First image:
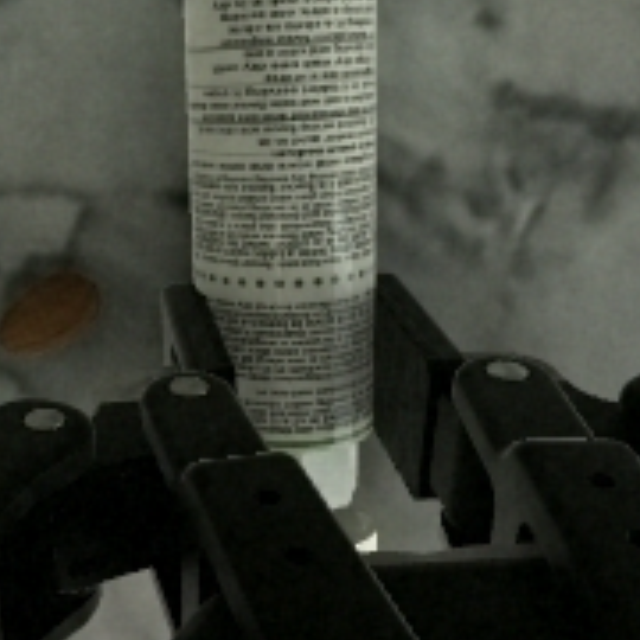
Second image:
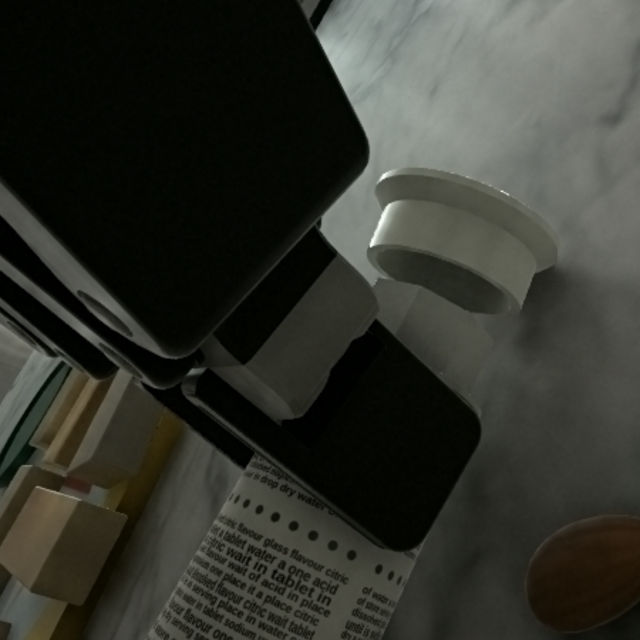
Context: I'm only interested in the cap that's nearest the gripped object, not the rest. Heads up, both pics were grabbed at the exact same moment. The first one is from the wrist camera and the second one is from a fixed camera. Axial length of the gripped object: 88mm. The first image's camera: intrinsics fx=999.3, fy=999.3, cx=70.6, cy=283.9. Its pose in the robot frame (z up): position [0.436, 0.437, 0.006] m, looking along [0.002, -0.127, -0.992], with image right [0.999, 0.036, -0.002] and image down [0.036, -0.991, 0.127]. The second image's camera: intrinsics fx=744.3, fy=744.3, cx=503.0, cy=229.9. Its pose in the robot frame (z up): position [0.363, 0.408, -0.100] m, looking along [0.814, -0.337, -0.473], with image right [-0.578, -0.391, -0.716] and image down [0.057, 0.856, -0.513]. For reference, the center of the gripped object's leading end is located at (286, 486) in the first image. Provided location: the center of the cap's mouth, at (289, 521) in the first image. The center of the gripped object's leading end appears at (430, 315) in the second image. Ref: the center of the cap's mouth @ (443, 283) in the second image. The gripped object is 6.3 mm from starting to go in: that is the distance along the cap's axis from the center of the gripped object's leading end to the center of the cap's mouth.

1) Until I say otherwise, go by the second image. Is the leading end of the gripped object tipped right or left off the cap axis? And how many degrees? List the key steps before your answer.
Leading end at (430, 315)
50 mm back along its center line: (274, 618)
If it were straight, that would be at (307, 628)
The difference has a component of 33.8 px left
At about 7.0 px/mm, that's 33.8 / 7.0 = 4.8 mm
Its back end leans asin(4.8 / 50) = 6° that way, so its leading end points right
Answer: right, 6°
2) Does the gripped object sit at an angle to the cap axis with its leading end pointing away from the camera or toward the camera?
away
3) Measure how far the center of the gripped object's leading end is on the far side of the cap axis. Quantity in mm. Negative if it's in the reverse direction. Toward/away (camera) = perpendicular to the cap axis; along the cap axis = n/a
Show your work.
The second image: leading end at (430, 315), cap at (443, 283)
The first image: leading end at (286, 486), cap at (289, 521)
Let g be the gap along the axis, d the offset away from the second image's camera, and s the offset to the right in the second image
s ≈ 0.1 mm
In the second image it looks 5.9 mm out along the axis: 0.96 g + 0.28 d = 5.9
In the first image it looks -0.4 mm across the axis (right is positive): 0.76 d - 0.65 s = -0.4
Solving: g = 6.3 mm, d = -0.4 mm
Answer: -0.4
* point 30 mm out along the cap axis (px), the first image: (287, 349)
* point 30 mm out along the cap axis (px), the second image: (376, 451)
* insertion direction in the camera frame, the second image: [0.32, -0.87, 0.37]
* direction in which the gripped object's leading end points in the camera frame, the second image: [0.40, -0.80, 0.46]
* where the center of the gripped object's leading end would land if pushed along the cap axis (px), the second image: (443, 283)
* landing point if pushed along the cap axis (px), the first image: (287, 522)
